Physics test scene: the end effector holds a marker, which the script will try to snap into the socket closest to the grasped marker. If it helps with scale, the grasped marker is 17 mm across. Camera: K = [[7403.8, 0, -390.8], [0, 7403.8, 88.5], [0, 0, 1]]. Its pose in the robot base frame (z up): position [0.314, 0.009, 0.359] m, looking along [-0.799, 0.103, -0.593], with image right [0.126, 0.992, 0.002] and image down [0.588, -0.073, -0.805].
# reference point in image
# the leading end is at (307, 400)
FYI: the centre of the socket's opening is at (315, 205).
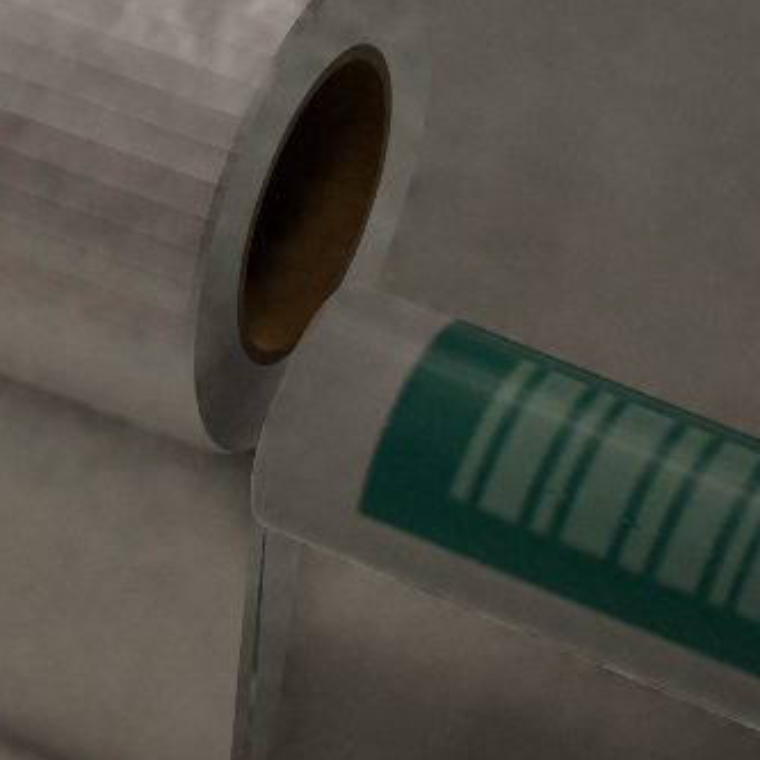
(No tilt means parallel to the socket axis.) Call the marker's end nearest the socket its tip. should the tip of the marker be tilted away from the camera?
yes
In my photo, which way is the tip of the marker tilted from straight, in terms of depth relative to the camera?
Toward the camera
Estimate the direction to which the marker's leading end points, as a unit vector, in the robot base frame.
[-0.60, -0.80, 0.07]
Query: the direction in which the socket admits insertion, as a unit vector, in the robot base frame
[-0.62, -0.78, 0.00]
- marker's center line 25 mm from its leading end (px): (664, 546)
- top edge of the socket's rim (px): (367, 60)
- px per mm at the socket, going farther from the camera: 5.1
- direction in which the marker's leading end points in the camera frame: [-0.86, -0.35, 0.36]
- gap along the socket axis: 3 mm
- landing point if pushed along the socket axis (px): (259, 383)
